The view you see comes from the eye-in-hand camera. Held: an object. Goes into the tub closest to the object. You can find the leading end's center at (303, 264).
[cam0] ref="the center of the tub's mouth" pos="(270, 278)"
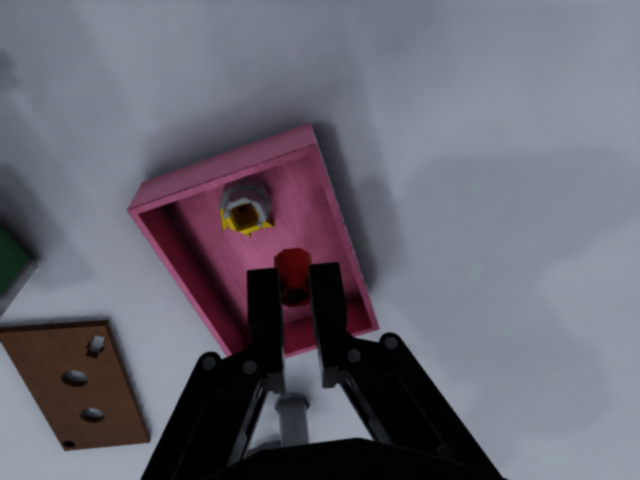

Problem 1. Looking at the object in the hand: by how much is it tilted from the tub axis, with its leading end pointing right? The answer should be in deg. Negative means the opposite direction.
-1

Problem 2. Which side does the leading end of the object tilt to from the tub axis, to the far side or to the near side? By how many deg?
16° to the near side

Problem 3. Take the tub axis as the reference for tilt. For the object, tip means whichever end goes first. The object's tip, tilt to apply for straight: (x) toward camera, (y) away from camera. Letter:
y

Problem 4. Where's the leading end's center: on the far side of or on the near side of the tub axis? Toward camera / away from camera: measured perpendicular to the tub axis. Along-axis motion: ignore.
near side

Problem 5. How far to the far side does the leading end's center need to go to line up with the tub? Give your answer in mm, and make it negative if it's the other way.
+28

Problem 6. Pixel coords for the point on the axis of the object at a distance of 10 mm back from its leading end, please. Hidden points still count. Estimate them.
(306, 289)

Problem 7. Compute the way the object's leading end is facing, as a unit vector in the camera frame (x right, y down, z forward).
[-0.12, -0.75, 0.65]

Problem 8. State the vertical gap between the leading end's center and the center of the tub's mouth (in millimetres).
30

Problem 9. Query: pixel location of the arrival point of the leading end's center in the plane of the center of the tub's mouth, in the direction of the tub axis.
(297, 219)
